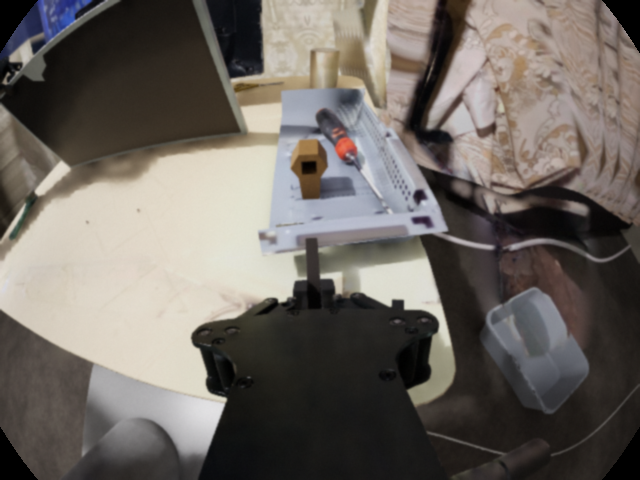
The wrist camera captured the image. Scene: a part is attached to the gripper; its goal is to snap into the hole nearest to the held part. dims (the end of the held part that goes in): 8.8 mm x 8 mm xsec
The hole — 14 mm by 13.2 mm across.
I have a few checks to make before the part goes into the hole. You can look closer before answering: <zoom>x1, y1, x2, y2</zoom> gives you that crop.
<zoom>220, 130, 380, 290</zoom>
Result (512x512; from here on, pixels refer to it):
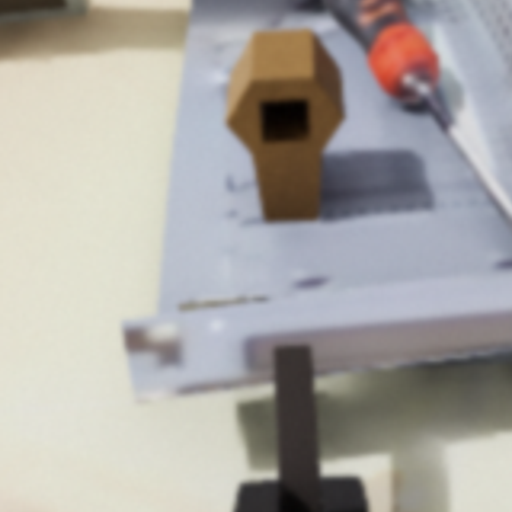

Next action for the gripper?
Tilt the part's back end 9.1 degrees closer to the camera, pivoting on its leading end. Then slide it straight in.

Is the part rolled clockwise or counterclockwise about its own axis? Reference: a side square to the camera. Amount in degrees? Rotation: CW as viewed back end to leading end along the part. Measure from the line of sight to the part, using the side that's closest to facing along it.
Hard to tell from this view: somewhere between 9.0 degrees clockwise and 20.0 degrees counterclockwise. A closer look or another angle would help.
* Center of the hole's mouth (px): [285, 121]
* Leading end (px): [293, 355]
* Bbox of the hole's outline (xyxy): [259, 99, 309, 142]
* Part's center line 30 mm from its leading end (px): [298, 492]
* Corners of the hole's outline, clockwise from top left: [259, 101], [308, 99], [309, 140], [262, 142]
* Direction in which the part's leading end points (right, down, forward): [-0.05, -0.87, 0.50]
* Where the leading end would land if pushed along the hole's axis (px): [291, 126]
